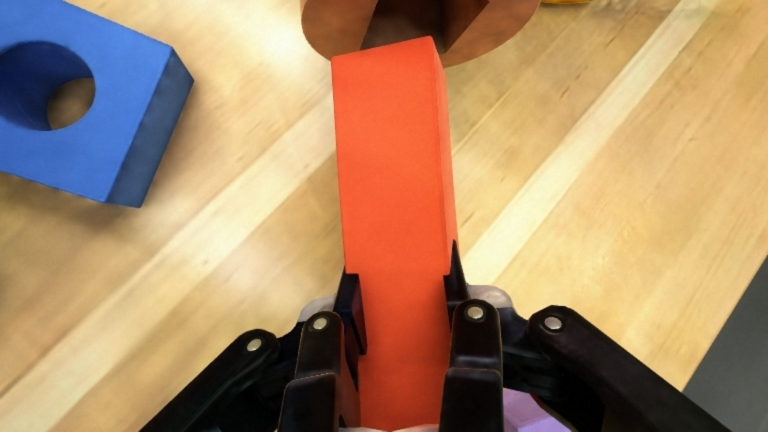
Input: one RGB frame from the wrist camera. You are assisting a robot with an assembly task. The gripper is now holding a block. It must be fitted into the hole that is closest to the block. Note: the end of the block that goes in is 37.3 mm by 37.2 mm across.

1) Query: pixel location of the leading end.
(392, 66)
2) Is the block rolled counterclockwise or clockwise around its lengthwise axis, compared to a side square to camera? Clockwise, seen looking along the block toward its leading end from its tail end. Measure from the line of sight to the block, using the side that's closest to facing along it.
Counterclockwise
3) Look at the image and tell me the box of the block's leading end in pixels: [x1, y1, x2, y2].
[329, 33, 445, 90]
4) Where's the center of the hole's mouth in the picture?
(418, 28)
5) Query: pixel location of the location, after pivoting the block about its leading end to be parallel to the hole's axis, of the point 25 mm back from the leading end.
(398, 130)
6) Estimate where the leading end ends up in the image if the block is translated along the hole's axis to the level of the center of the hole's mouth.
(390, 32)
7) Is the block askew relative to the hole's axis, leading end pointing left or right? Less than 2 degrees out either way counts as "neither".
neither
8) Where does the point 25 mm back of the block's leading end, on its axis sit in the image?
(397, 130)
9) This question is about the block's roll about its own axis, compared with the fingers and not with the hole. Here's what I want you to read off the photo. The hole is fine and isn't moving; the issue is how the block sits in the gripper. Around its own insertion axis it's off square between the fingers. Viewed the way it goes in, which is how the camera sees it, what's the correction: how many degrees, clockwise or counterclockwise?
8 degrees clockwise
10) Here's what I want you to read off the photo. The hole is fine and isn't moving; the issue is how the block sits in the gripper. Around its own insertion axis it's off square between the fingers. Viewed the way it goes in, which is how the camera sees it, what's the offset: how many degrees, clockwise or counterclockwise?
8 degrees counterclockwise
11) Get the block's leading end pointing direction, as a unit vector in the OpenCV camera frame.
[-0.08, -1.00, 0.02]
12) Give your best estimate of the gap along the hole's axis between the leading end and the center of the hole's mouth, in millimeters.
13.7 mm
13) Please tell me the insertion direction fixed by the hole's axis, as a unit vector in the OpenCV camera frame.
[-0.08, -1.00, 0.02]
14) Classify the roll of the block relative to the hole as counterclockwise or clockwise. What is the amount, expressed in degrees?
Counterclockwise, 31 degrees
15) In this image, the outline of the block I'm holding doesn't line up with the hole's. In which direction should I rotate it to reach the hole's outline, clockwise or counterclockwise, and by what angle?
Clockwise, 31°.
